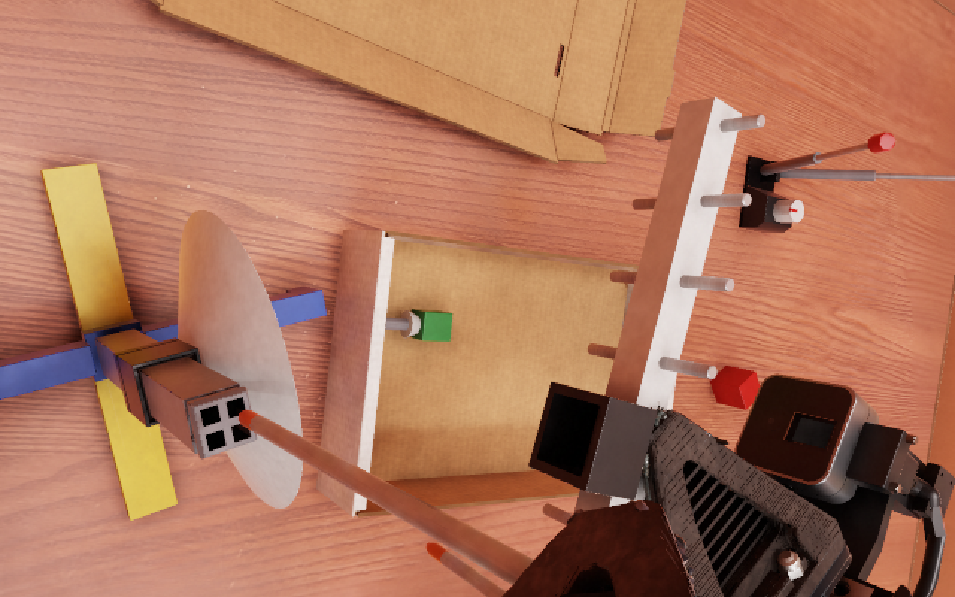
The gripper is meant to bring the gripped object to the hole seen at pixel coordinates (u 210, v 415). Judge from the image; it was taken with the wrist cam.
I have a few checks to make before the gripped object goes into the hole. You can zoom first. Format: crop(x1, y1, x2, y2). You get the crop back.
crop(170, 350, 320, 500)
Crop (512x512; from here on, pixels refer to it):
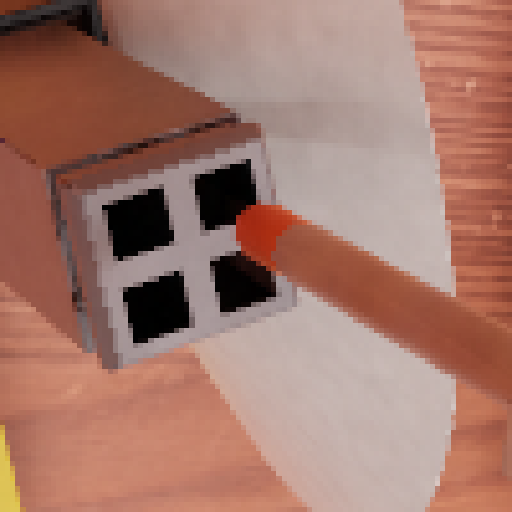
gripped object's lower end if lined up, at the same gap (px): (187, 263)
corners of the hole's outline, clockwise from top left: (101, 204), (163, 185), (176, 243), (114, 262)
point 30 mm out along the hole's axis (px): (228, 297)
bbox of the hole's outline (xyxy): [101, 185, 176, 262]
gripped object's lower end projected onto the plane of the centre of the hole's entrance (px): (197, 185)
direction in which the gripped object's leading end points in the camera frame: [-0.59, -0.06, 0.81]
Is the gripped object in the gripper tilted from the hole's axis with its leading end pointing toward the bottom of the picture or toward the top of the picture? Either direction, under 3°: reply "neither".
neither
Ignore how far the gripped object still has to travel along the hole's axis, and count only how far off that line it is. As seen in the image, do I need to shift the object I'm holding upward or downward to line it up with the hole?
downward
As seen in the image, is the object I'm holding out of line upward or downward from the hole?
upward
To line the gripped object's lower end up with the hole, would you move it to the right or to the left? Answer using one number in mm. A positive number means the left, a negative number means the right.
+5.8
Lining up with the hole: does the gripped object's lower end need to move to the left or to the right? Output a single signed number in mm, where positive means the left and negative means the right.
+5.8
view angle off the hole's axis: 20°
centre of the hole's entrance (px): (138, 223)
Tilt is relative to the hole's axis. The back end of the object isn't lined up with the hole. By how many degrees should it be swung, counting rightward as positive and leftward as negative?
-2°
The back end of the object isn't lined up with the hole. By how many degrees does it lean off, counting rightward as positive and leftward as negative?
+2°
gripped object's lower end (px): (248, 222)
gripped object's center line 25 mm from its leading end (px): (345, 276)
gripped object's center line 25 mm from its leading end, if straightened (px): (335, 285)
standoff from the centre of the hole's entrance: 17.0 mm
